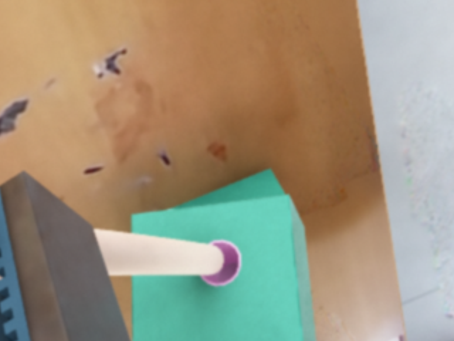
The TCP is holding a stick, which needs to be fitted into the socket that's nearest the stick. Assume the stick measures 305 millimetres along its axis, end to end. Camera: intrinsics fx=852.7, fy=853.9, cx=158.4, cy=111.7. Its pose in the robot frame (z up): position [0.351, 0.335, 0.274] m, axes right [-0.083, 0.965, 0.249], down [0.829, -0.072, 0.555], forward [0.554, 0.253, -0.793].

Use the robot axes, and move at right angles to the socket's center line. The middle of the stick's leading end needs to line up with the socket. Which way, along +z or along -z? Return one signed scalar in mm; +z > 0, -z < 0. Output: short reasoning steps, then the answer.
Move right ≈ 2.8 mm, along [-0.33, 0.87, 0.37]
Move down in the image ≈ 0.3 mm, along [0.49, -0.18, 0.85]
z: 2.8 × 0.37 + 0.3 × 0.85 = 1.3 mm
Final answer: +1.3

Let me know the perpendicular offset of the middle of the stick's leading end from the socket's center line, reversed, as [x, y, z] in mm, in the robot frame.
[-0.8, 2.3, 1.3]

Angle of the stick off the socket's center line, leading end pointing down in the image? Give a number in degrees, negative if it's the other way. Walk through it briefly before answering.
Leading end at x=209, y=259
50 mm back along its center line: x=169, y=261
If it were straight, that would be at x=170, y=214
The difference has a component of 44.6 px down in the image
At about 3.12 px/mm, that's 44.6 / 3.12 = 14.3 mm
Its tail end leans asin(14.3 / 50) = 17° that way, so its leading end points up in the image
Final answer: -17

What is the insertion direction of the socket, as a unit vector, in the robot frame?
[0.80, 0.47, -0.37]

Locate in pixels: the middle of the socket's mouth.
x=219, y=262

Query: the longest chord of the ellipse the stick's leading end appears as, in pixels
31 px

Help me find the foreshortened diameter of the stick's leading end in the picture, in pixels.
29 px

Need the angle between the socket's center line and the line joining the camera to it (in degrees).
21°

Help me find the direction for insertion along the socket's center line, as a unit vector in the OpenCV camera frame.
[0.29, 0.43, 0.86]

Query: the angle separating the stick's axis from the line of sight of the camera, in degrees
14°

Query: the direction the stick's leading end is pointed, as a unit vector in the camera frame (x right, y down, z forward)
[0.30, 0.15, 0.94]

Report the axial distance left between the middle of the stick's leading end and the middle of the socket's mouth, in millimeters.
3.8 mm

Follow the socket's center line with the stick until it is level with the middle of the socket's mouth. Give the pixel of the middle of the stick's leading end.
x=211, y=262

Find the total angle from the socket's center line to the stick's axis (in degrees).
17°
